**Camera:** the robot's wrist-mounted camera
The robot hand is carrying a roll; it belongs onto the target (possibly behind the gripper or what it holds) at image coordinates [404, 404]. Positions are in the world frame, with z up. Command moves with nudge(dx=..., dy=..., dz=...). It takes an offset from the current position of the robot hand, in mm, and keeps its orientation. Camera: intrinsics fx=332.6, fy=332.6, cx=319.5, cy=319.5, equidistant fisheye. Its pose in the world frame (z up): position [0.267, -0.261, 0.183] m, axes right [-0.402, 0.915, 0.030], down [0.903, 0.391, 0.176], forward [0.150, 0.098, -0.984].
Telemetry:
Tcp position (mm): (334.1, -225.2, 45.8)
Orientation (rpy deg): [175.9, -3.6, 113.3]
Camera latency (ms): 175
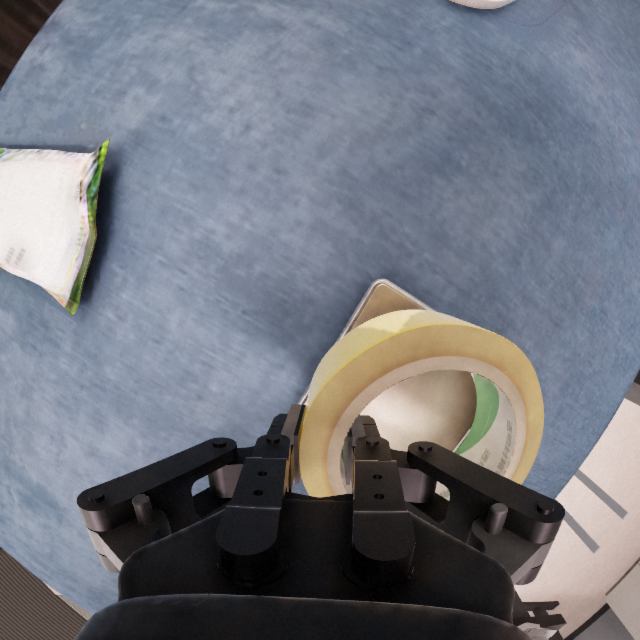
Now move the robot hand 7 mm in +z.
nudge(dx=0.0, dy=0.0, dz=7.0)
